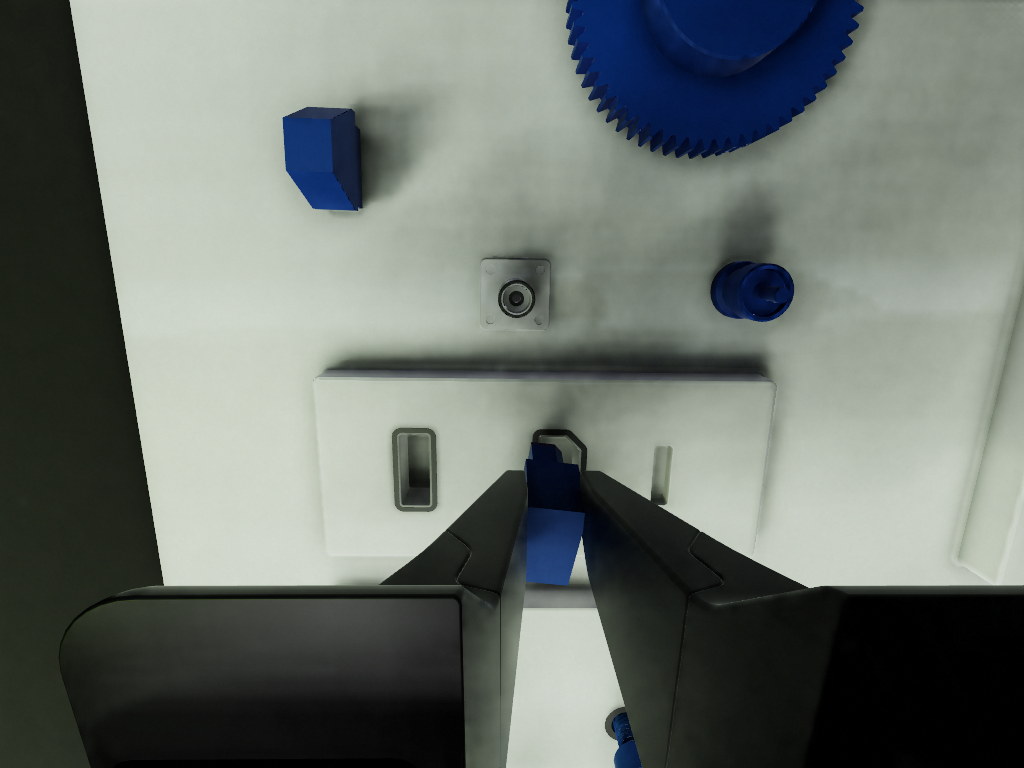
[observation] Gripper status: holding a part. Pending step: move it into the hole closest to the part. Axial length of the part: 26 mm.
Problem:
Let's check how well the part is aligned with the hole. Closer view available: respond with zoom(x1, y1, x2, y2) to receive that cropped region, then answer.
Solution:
zoom(420, 410, 630, 620)
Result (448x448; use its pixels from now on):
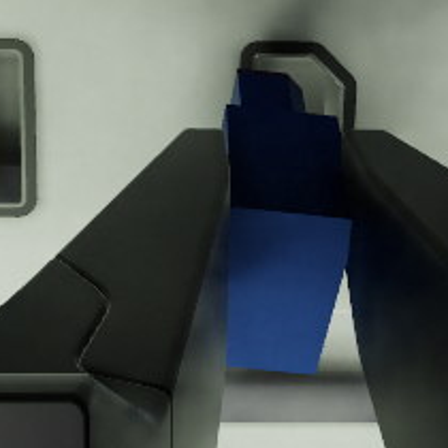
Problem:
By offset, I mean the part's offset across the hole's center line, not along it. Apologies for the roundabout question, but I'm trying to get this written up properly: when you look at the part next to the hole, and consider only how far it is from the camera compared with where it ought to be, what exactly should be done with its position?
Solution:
Move it farther from the camera
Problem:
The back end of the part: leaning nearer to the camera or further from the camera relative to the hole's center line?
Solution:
Further
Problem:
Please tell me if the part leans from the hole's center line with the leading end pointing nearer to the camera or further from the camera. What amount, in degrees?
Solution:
Nearer, 14°
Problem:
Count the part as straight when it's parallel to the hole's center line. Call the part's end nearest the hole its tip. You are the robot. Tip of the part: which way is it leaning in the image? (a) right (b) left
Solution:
a
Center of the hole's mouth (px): (294, 128)
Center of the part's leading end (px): (259, 128)
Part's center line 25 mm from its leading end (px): (274, 286)
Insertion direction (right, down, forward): [-0.02, -0.23, 0.97]
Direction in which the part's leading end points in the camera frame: [-0.01, -0.47, 0.88]
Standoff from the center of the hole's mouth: 2.6 mm
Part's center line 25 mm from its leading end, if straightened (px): (278, 231)
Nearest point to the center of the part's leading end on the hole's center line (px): (296, 137)
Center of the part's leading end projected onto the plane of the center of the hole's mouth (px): (257, 120)
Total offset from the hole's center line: 4.6 mm
